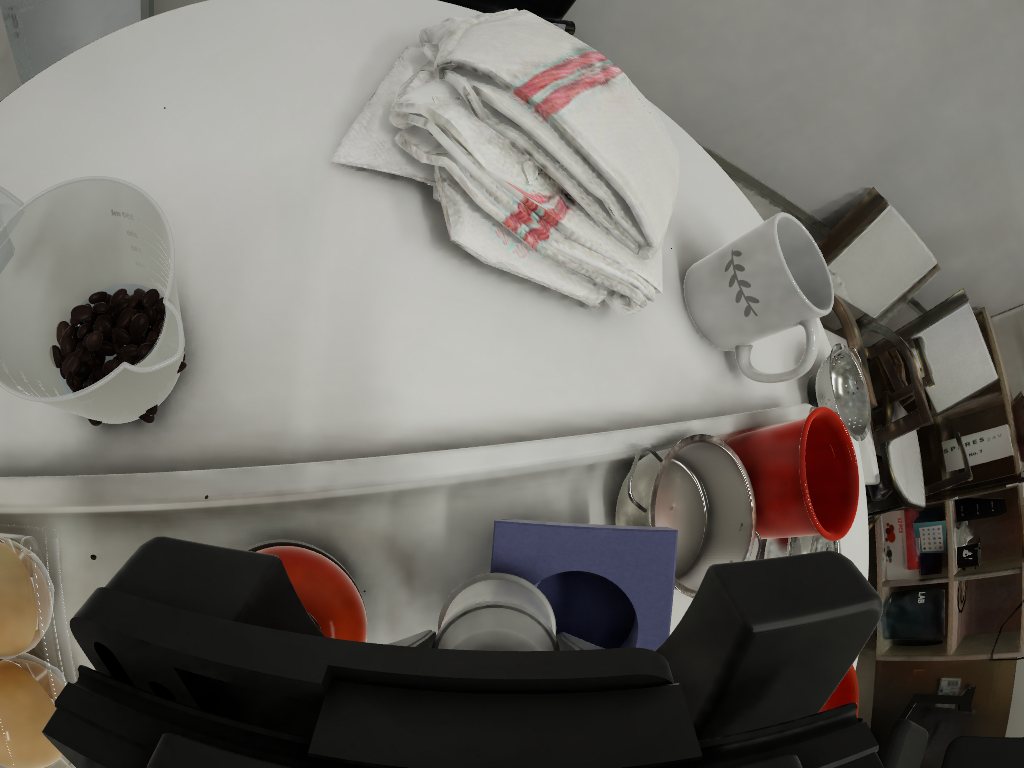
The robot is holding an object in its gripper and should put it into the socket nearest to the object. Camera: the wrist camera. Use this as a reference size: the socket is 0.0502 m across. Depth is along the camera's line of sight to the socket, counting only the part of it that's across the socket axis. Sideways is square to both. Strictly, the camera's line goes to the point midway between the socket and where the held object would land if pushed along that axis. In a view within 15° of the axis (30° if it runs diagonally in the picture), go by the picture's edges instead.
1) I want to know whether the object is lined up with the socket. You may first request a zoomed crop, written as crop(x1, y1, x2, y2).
crop(340, 358, 750, 768)
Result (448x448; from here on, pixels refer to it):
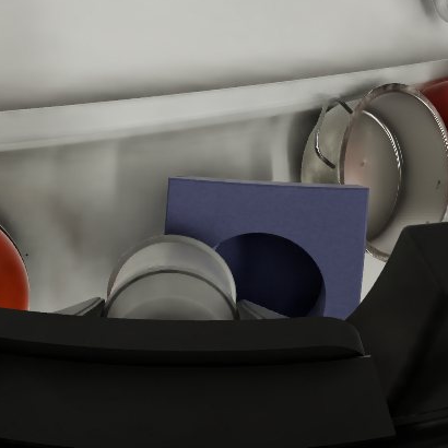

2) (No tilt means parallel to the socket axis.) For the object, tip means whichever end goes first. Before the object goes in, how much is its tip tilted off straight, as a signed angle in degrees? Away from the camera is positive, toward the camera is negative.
+8°

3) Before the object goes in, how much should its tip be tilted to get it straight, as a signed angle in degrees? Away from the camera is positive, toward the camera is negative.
-8°

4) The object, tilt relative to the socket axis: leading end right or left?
Left

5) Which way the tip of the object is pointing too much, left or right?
It points too much to the left.
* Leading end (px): (171, 295)
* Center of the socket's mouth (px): (256, 298)
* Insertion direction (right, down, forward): [0.21, 0.25, 0.94]
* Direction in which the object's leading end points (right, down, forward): [-0.02, 0.27, 0.96]
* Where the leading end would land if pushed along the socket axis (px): (175, 291)
